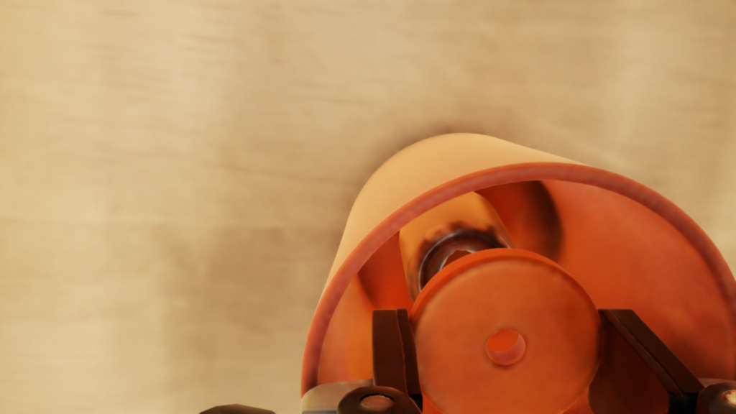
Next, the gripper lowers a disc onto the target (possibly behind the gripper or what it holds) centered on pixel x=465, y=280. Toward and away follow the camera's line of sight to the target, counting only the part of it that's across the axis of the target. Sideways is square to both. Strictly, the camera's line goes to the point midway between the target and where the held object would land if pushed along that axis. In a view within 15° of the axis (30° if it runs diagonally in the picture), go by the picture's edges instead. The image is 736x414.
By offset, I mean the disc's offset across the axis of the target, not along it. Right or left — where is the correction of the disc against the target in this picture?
Left

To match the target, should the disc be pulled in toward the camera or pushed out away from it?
Pulled in

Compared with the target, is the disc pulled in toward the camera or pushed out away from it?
Pushed out

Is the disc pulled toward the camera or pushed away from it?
pushed
